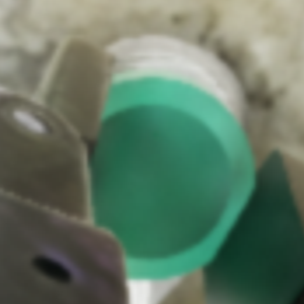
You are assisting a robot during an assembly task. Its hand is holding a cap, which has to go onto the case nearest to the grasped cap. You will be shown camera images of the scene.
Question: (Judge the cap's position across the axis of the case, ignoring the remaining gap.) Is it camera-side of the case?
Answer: No.
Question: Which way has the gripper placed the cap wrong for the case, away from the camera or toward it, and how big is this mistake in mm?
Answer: Away from the camera, 2.4 mm.
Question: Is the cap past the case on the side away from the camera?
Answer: Yes
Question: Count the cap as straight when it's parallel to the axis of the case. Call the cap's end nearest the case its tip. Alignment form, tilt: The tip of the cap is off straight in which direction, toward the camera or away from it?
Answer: The tip is off straight by 9° away from the camera.
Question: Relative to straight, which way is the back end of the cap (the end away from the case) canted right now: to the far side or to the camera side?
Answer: Camera side
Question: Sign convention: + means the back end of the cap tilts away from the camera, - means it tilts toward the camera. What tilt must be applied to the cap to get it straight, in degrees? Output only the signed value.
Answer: +9
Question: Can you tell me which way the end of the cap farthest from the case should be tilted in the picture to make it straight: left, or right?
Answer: Left
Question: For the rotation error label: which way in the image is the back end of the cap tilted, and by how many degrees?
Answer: Right, 5°
